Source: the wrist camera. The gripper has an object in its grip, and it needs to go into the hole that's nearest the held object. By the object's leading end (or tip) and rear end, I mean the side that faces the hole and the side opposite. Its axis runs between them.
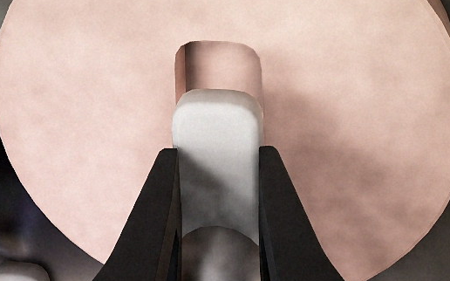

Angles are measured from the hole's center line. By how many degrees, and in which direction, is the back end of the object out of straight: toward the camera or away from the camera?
2°, toward the camera
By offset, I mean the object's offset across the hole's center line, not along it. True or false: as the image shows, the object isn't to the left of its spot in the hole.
True
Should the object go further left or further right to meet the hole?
left
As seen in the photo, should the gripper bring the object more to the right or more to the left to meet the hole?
It should bring it more to the left.
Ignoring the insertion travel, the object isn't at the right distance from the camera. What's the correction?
Move it farther from the camera.
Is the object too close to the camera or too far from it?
Too close
